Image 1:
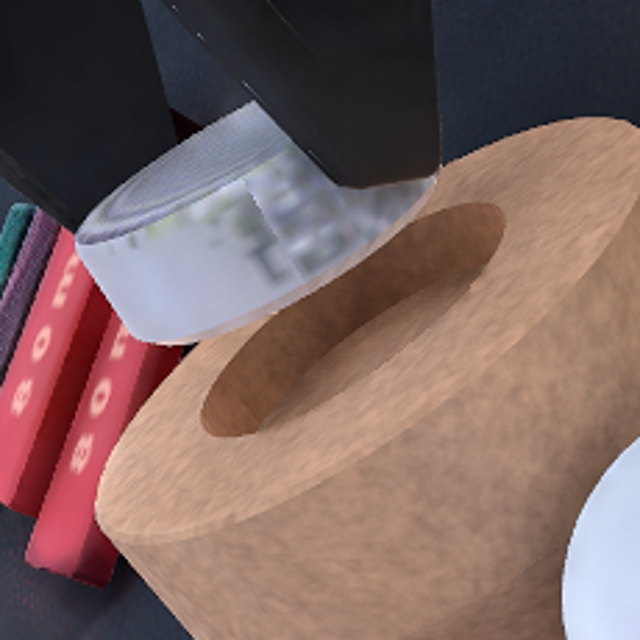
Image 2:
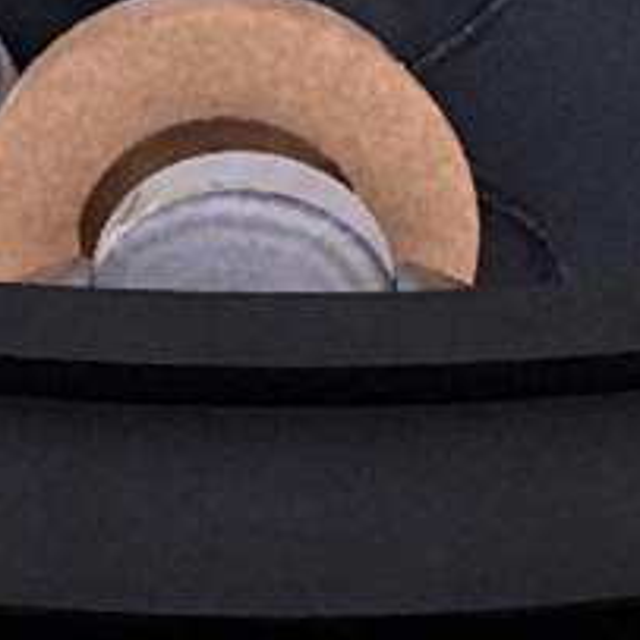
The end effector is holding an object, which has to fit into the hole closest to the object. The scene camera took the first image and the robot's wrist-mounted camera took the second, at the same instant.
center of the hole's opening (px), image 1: (345, 317)
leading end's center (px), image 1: (287, 255)
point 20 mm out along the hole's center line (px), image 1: (234, 164)
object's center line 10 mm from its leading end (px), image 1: (241, 172)
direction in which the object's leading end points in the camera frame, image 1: [0.50, 0.80, 0.34]
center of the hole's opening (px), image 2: (223, 254)
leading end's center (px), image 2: (243, 280)
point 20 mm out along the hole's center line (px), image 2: (232, 313)
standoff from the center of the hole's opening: 8.7 mm
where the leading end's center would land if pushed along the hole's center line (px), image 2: (238, 256)
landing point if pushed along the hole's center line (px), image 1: (334, 319)

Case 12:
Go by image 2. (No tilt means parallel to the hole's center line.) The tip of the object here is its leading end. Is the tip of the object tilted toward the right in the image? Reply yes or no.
yes

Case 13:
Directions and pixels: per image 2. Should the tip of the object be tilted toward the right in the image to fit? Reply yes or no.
no

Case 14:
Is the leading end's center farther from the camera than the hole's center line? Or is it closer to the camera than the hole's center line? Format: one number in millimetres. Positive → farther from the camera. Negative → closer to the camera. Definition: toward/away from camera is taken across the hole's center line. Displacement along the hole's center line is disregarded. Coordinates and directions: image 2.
0.6

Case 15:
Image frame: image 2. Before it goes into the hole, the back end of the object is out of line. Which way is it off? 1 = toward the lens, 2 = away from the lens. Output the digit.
2
